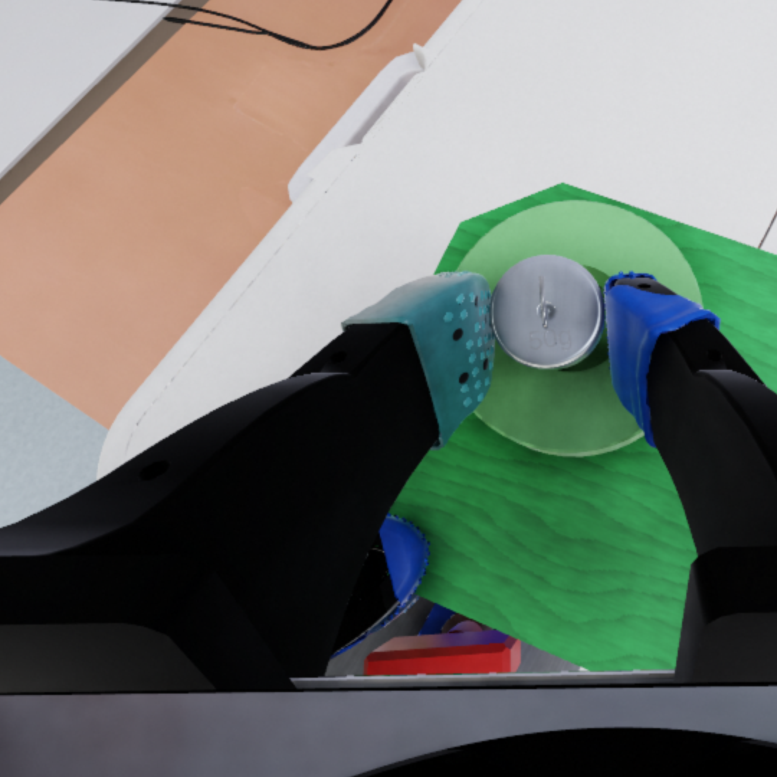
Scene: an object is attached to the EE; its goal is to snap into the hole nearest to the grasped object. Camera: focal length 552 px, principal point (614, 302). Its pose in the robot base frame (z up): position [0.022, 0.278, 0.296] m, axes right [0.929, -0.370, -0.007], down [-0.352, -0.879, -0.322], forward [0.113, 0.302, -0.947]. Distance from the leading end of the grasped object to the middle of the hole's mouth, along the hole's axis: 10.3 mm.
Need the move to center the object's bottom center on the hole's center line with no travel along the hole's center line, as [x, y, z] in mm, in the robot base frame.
[4.7, 1.9, 0.0]
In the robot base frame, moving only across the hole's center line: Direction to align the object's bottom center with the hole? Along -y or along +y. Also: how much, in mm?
+y, 1.9 mm
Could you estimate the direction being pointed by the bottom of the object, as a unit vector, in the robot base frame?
[0.06, 0.20, -0.98]
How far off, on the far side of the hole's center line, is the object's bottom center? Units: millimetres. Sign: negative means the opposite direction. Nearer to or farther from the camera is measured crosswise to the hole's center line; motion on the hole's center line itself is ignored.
-2.2
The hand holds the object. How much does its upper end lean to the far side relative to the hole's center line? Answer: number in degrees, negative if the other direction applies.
-11
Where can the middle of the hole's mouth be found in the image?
(572, 316)
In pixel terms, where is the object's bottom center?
(553, 317)
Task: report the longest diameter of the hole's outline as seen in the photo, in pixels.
113 px
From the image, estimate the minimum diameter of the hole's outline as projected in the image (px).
107 px
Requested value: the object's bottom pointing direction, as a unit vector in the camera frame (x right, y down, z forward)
[-0.01, 0.12, 0.99]
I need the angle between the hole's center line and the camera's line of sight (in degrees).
18°
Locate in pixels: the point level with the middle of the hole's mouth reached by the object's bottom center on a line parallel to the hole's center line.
(557, 329)
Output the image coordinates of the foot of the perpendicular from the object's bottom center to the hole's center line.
(569, 303)
